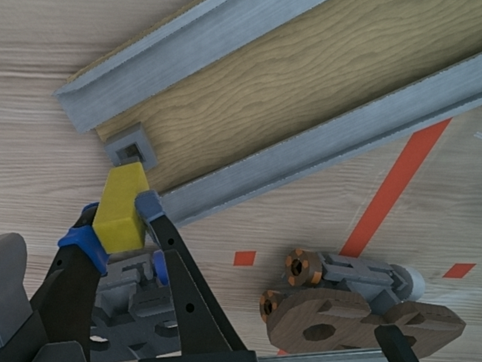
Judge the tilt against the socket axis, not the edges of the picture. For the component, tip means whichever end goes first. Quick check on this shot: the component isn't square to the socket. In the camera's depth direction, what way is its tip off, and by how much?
Toward the camera, 3°
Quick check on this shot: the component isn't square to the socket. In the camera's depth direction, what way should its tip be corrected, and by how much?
Away from the camera, 3°
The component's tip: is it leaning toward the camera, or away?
toward
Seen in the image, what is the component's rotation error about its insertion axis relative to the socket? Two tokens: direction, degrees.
clockwise 10
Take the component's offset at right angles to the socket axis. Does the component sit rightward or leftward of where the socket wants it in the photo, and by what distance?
Rightward, 1.9 mm
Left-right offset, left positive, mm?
-1.9 mm
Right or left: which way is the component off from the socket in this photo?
It's off to the right.
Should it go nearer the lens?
Yes
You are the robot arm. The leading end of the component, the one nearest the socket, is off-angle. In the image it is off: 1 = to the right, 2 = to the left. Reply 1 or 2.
1
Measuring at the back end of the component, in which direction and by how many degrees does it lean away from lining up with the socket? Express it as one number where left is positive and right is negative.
+2°
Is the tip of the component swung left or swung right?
It's swung right.
